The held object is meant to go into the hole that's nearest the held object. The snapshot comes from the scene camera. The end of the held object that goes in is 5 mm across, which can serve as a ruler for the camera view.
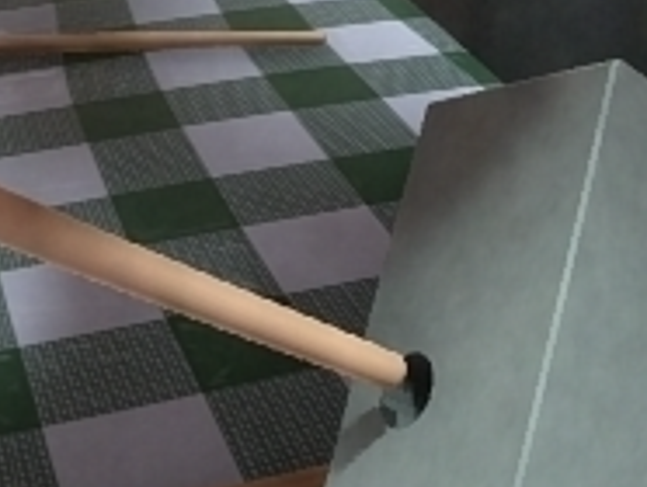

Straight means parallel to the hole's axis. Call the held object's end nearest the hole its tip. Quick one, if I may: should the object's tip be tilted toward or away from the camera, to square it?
Away

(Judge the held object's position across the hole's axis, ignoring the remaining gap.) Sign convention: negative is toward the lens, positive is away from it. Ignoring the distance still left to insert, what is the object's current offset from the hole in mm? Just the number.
-1.4

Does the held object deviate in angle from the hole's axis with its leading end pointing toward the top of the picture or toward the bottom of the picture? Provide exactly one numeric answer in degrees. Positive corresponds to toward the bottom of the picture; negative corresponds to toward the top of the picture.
0
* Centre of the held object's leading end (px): (401, 375)
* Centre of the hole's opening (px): (406, 390)
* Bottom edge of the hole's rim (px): (391, 428)
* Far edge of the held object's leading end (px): (395, 373)
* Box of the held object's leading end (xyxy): [392, 357, 410, 393]
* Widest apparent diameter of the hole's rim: 81 px
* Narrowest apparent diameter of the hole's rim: 48 px
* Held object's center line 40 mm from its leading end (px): (79, 248)
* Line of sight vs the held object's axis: 69°
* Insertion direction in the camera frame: [0.73, 0.33, 0.60]
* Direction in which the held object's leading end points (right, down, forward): [0.85, 0.36, 0.38]
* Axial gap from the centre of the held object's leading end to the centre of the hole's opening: 2.5 mm
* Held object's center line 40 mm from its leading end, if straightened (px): (98, 256)
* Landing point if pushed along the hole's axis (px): (417, 381)
